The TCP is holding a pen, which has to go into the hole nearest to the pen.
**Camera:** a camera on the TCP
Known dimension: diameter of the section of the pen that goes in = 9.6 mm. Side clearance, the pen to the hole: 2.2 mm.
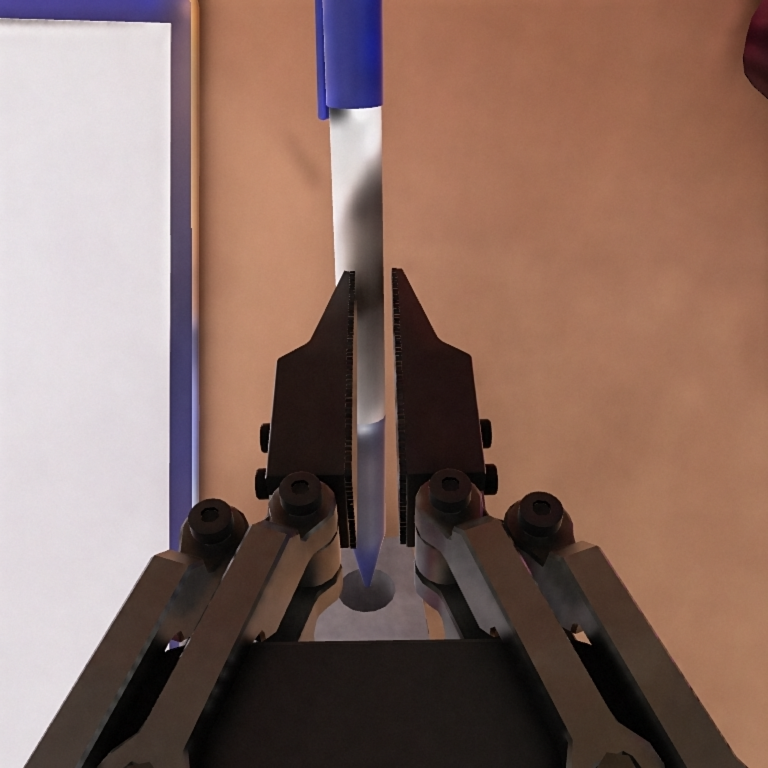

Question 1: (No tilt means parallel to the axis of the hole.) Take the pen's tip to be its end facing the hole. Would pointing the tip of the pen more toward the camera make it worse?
Yes
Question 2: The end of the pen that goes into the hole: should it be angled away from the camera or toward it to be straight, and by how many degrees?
Away from the camera, 9°
